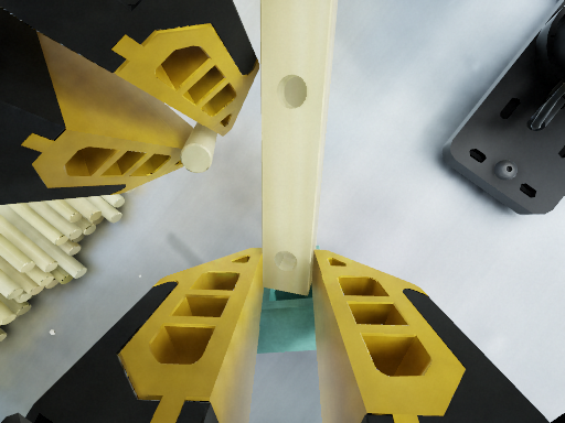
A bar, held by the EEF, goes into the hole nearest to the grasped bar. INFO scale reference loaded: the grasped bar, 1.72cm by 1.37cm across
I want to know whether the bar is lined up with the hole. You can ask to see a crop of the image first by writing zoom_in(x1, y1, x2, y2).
zoom_in(170, 100, 430, 360)
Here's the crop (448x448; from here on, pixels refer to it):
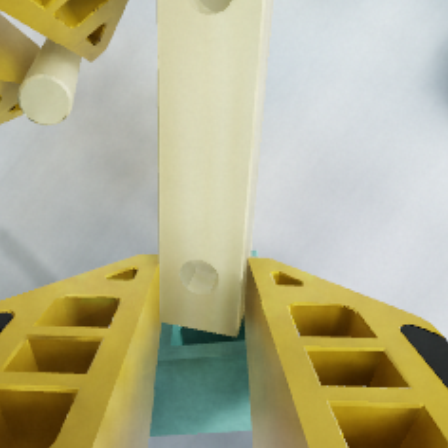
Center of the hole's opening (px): (210, 320)
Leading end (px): (204, 310)
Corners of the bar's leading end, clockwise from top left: (176, 286), (247, 298), (237, 338), (158, 323)
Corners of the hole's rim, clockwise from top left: (174, 303), (245, 297), (250, 340), (170, 346)
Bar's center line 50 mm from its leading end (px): (214, 86)
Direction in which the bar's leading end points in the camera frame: [-0.02, 0.91, 0.41]
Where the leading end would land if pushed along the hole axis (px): (210, 346)
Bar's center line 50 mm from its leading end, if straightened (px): (170, 91)

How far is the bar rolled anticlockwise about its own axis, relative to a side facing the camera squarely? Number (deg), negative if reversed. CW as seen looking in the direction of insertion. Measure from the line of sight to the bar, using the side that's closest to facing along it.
-12

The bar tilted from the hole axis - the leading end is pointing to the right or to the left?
Left

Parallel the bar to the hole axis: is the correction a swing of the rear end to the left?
Yes

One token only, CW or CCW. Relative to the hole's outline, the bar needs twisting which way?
CCW

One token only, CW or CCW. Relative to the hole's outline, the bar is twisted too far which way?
CW

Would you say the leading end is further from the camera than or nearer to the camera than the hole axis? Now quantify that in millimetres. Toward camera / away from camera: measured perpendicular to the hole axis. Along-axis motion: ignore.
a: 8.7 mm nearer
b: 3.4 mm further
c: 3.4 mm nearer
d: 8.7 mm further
a

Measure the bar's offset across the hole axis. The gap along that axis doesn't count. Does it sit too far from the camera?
No.

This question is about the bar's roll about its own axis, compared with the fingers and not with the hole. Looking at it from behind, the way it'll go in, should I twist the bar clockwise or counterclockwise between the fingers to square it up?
counterclockwise
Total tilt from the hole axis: 9°
